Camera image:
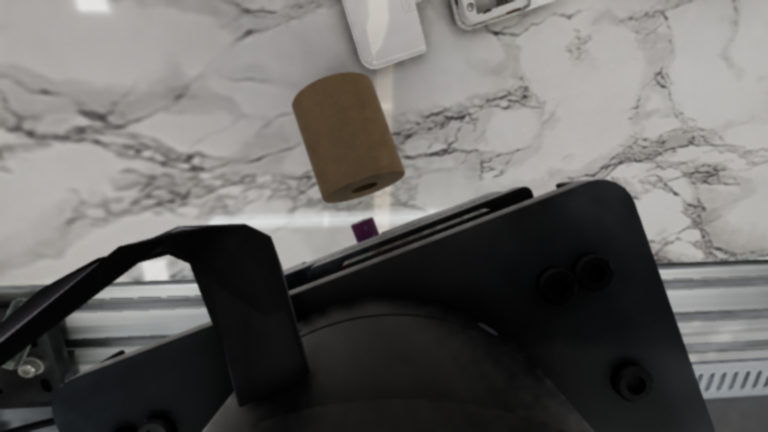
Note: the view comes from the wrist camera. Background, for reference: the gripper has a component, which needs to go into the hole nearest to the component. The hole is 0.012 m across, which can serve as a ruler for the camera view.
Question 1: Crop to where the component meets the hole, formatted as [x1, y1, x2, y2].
[310, 160, 410, 260]
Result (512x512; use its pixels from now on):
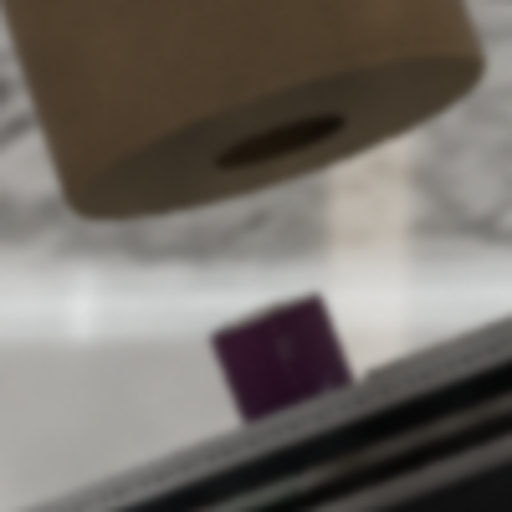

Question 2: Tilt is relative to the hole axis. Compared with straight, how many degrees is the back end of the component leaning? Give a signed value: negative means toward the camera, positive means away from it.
+11°

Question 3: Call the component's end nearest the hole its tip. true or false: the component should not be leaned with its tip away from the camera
false

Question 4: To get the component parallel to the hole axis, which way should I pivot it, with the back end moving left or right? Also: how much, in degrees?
Left, 2 degrees
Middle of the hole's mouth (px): [280, 142]
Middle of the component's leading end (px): [262, 308]
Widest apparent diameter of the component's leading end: 122 px
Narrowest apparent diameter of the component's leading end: 9 px
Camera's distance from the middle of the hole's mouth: 15.9 cm
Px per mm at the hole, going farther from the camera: 2.4
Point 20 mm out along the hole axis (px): [356, 362]
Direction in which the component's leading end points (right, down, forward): [-0.36, -0.93, -0.08]
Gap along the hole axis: 13.3 mm
